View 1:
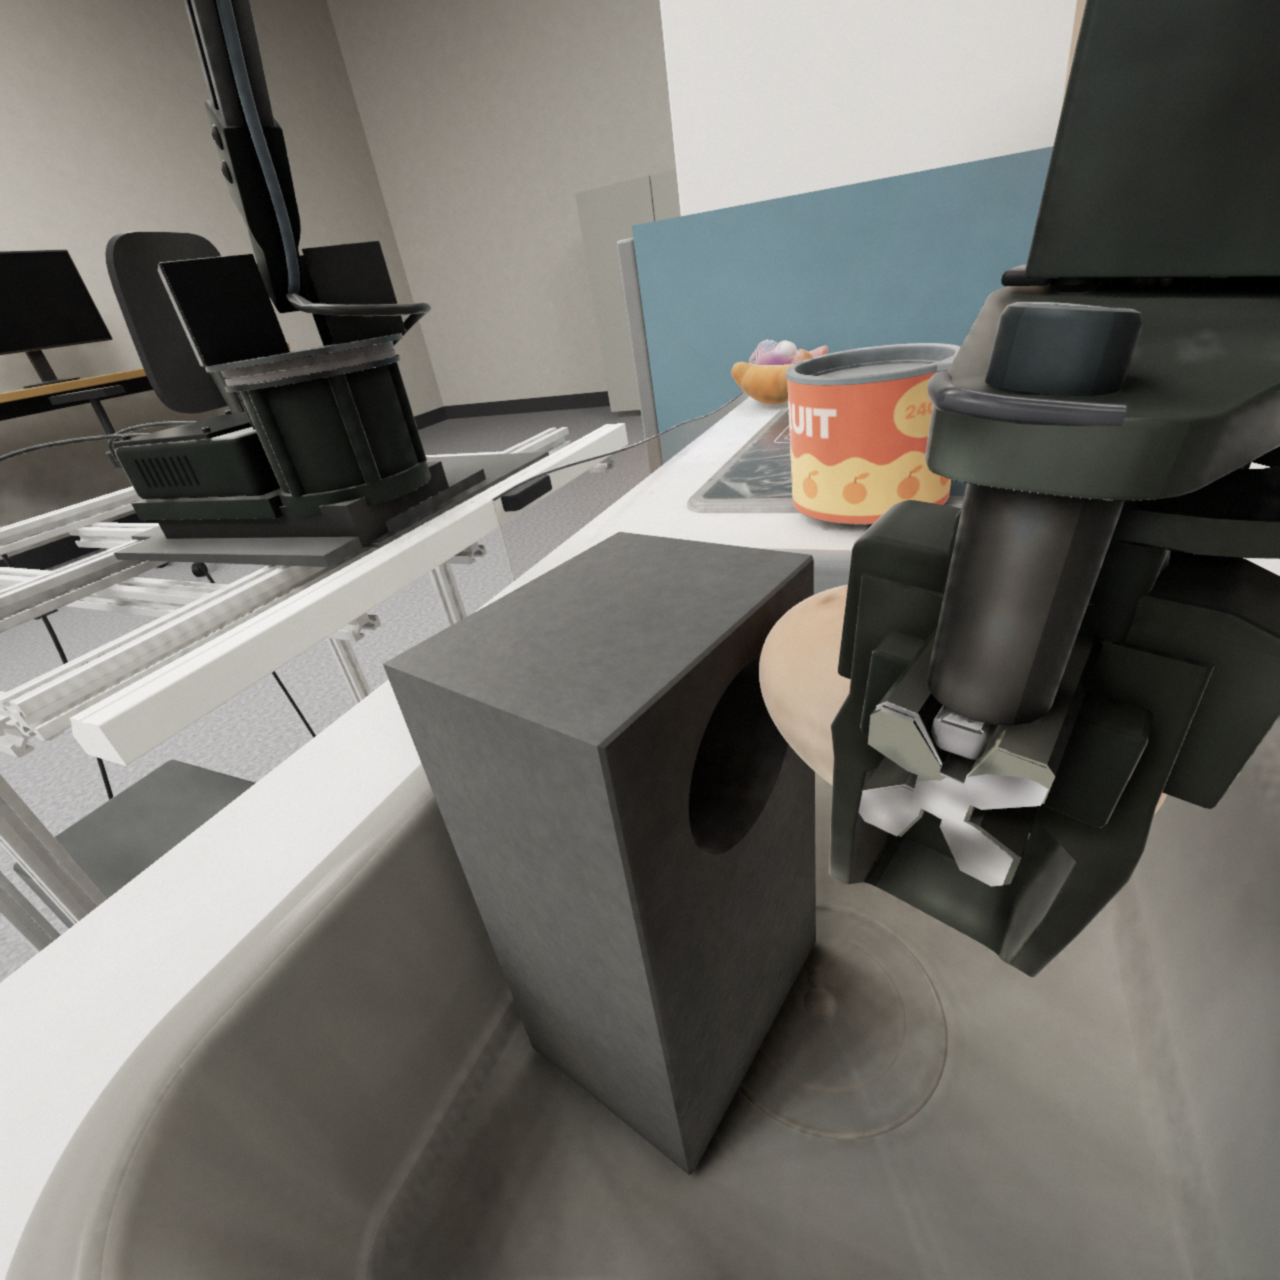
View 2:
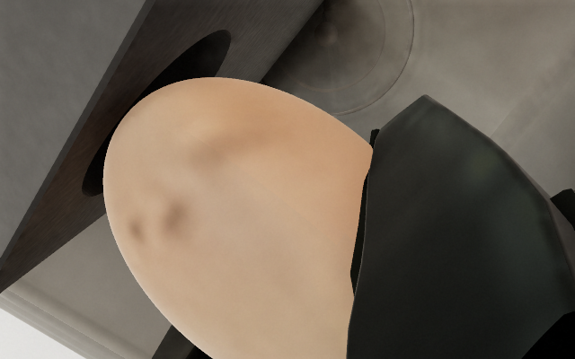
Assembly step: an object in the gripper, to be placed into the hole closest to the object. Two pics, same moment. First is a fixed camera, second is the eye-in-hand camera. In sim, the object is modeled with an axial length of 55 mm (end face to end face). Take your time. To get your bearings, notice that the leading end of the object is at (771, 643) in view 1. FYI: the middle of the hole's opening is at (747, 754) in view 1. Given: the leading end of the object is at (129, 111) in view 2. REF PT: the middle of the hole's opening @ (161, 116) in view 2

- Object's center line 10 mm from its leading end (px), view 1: (824, 663)
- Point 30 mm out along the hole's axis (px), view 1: (925, 813)
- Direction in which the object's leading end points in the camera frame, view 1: [-0.75, -0.33, 0.57]
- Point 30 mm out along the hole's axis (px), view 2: (290, 227)
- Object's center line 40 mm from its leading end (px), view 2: (345, 296)
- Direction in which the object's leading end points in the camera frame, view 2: [-0.72, -0.65, -0.23]
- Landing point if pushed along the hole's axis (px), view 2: (123, 106)
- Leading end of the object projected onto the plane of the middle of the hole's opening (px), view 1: (765, 642)
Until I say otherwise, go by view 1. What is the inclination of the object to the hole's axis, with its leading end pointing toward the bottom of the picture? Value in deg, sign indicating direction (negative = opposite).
-8
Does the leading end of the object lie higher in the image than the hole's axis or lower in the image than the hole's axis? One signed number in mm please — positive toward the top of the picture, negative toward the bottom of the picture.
+20
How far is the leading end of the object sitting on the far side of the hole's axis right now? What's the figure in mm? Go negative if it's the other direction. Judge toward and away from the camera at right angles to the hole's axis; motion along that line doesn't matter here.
-5
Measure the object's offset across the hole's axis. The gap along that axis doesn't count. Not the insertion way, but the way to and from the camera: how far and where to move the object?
5 mm farther from the camera
